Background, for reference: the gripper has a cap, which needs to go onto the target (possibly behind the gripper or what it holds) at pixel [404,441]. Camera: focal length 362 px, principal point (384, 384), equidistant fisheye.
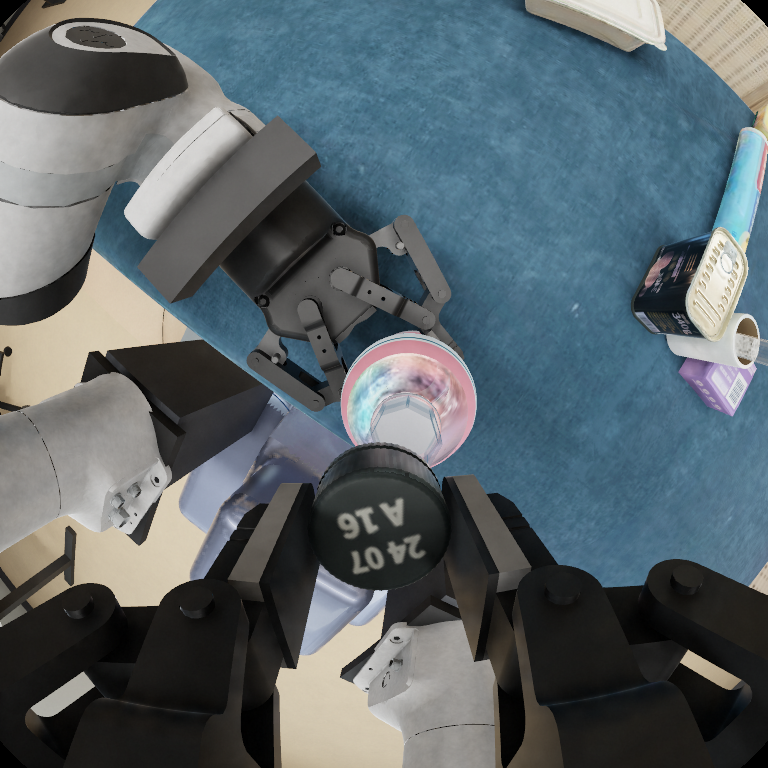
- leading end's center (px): (379, 500)
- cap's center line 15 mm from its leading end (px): (379, 529)
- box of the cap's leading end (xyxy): [317, 441, 440, 552]
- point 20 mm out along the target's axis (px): (401, 463)
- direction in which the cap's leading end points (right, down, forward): [-0.02, -0.10, 0.99]
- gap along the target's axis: 0.034 m
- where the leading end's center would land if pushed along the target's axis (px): (389, 453)
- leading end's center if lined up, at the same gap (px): (398, 484)
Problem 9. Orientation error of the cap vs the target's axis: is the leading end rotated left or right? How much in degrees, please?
left, 6.0°
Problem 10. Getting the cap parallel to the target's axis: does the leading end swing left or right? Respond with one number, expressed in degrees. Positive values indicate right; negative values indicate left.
6.0
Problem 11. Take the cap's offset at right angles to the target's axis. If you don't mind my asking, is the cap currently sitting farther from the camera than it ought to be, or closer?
farther
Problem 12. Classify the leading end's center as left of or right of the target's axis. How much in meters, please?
left, 0.004 m
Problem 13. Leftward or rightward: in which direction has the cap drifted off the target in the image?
Leftward
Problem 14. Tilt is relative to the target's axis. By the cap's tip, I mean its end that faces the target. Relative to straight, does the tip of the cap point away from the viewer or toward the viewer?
away
